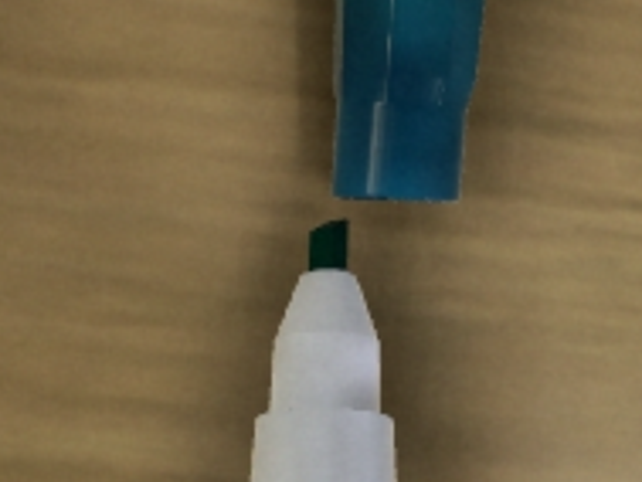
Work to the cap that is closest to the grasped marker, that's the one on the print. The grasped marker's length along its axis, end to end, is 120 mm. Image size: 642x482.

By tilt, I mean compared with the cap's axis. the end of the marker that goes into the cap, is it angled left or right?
left

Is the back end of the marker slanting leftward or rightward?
It slants rightward.

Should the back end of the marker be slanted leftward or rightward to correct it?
It should be slanted leftward.

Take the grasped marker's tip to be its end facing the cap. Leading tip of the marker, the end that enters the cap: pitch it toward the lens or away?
Toward the lens

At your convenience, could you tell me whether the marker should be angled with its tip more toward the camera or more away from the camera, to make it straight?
Toward

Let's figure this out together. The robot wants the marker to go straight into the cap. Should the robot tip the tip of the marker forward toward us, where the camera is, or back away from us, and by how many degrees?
Forward toward us, 18.4 degrees.

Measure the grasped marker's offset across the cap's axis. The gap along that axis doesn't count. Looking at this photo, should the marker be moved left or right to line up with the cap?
It should be moved right.

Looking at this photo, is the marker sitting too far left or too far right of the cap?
It's sitting too far left.
